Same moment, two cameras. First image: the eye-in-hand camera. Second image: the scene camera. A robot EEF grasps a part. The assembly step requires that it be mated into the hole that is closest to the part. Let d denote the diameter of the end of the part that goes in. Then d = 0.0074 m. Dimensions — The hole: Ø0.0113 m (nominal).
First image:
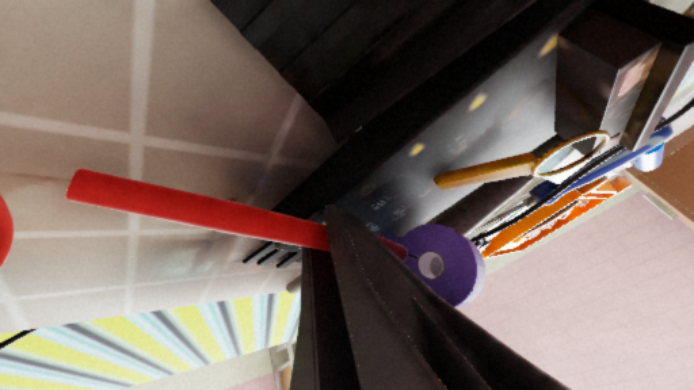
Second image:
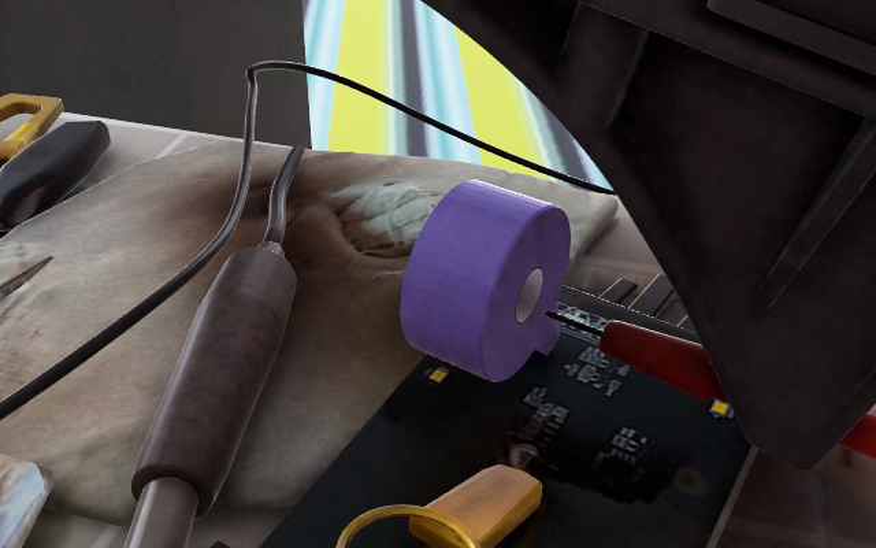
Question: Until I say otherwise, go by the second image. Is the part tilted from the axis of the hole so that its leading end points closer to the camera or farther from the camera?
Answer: closer
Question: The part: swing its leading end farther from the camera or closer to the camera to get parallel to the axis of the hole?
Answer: farther
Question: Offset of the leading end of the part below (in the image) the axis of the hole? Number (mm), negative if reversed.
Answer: 2.1
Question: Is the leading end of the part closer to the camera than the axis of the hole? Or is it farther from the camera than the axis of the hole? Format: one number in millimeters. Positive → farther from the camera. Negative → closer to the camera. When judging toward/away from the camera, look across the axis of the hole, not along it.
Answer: 5.3
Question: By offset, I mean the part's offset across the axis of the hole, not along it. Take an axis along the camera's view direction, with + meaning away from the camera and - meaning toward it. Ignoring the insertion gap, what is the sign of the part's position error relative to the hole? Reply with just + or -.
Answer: +
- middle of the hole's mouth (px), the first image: (430, 264)
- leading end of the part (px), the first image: (418, 257)
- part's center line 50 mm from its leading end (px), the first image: (337, 239)
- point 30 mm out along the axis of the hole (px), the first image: (401, 259)
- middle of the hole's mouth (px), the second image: (529, 295)
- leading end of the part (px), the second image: (542, 311)
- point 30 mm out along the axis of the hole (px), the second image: (673, 349)
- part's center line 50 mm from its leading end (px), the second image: (789, 405)
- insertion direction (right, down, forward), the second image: [-0.84, -0.32, 0.44]
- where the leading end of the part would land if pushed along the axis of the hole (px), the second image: (534, 308)
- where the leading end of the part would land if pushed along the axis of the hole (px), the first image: (419, 258)
